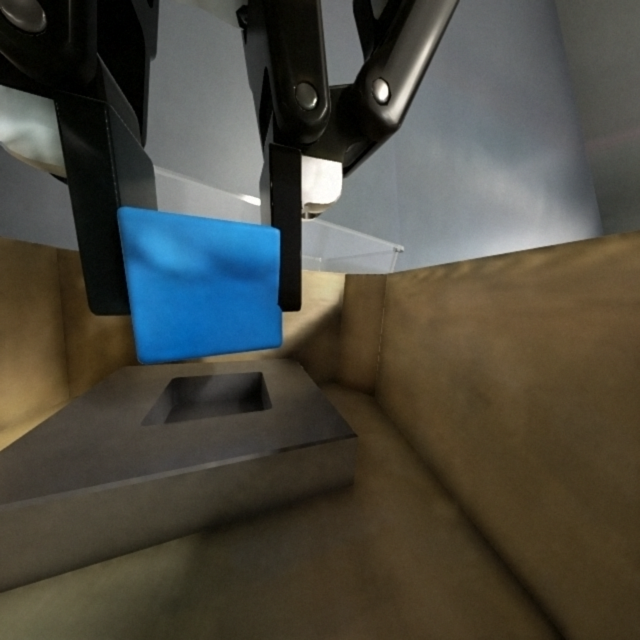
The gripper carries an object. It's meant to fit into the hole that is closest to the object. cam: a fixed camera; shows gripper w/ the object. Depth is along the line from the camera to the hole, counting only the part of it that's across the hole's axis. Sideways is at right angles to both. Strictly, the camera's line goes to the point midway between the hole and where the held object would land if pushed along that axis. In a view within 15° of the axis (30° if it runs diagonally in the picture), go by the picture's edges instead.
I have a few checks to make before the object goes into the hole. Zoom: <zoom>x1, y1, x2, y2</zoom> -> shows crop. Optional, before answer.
<zoom>0, 140, 360, 500</zoom>
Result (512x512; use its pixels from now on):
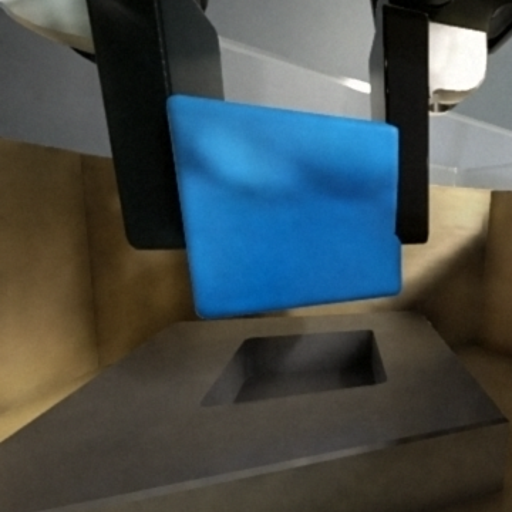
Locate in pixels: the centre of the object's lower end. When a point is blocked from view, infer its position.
(310, 285)
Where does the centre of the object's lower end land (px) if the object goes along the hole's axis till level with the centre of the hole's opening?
(310, 369)
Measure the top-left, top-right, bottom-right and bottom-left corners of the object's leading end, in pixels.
(233, 275), (371, 265), (404, 297), (194, 323)
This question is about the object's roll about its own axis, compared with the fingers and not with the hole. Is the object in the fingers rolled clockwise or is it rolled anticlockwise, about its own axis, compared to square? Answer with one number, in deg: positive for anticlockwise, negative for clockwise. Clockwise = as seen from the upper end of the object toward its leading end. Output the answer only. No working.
+6
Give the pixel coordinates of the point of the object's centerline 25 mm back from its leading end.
(301, 152)
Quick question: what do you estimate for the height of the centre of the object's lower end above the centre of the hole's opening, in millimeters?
17.6 mm
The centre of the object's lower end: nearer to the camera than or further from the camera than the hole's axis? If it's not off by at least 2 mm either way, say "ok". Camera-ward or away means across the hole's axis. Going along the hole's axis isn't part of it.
Nearer
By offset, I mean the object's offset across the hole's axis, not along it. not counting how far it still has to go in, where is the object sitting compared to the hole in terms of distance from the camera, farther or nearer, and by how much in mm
nearer, 5.3 mm
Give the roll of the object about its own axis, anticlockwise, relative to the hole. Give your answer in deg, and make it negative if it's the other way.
+6
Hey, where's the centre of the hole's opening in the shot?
(309, 357)
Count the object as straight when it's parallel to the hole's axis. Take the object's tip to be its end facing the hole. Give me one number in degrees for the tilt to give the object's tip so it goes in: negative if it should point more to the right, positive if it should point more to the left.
+4°
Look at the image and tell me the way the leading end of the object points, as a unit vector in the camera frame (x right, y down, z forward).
[-0.03, 0.98, 0.19]
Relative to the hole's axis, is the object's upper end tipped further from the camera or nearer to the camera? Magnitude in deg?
Nearer, 2°
